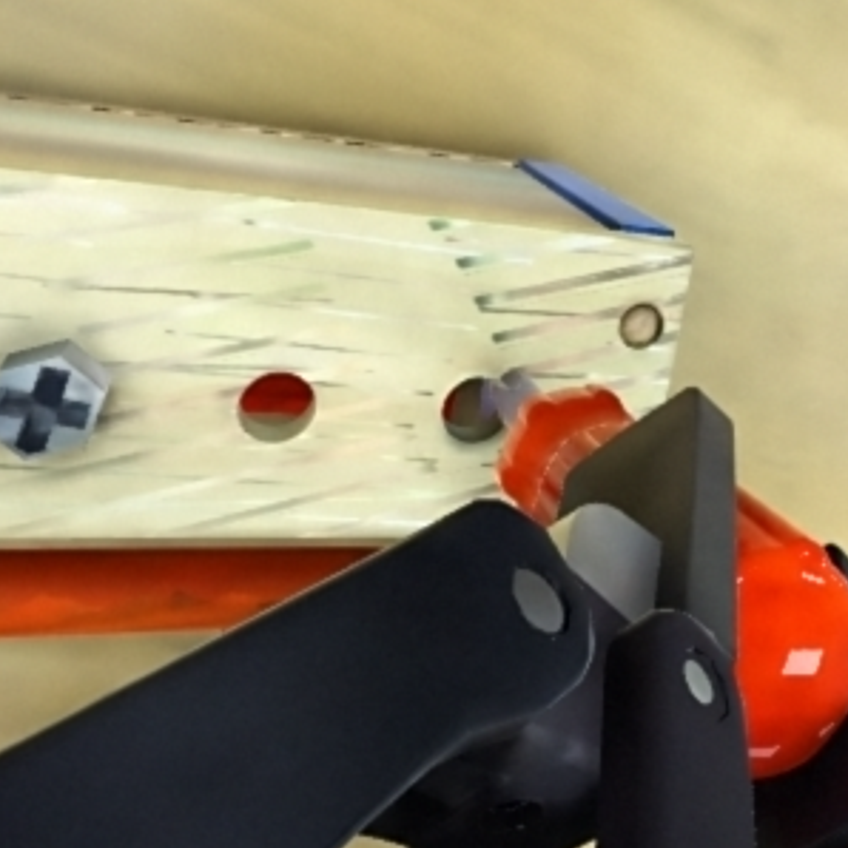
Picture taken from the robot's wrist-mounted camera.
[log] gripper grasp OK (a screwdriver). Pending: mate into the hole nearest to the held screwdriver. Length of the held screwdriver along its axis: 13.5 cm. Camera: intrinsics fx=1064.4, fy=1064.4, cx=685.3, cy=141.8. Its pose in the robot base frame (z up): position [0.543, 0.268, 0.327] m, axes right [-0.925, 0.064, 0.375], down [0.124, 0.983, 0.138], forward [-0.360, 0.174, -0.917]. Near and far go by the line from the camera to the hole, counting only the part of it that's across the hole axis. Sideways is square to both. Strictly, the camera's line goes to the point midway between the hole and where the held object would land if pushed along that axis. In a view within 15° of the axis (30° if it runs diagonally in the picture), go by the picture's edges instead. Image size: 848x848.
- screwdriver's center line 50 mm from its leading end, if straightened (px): (564, 484)

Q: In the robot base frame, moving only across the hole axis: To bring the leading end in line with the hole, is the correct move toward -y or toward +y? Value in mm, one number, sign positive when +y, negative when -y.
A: +5.1

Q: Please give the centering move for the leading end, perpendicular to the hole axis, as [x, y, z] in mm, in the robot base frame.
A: [5.8, 5.1, 0.0]
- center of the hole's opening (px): (476, 410)
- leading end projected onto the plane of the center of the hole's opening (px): (500, 382)

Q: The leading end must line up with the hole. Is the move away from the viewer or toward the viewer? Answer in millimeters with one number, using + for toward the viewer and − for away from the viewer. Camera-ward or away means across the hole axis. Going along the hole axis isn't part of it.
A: -2.6

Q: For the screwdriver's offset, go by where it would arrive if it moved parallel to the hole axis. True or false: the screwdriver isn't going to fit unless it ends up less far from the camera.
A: False
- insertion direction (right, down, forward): [-0.38, -0.14, 0.92]

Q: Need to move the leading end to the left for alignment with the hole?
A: yes
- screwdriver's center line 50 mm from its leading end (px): (561, 447)
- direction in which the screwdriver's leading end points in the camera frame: [-0.37, -0.01, 0.93]
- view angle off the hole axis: 24°

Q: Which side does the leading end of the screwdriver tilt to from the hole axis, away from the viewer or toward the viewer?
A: away
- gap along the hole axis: 1.4 mm
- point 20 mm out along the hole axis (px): (495, 447)

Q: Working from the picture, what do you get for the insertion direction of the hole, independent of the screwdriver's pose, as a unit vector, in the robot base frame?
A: [0.00, 0.00, -1.00]
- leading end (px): (501, 384)
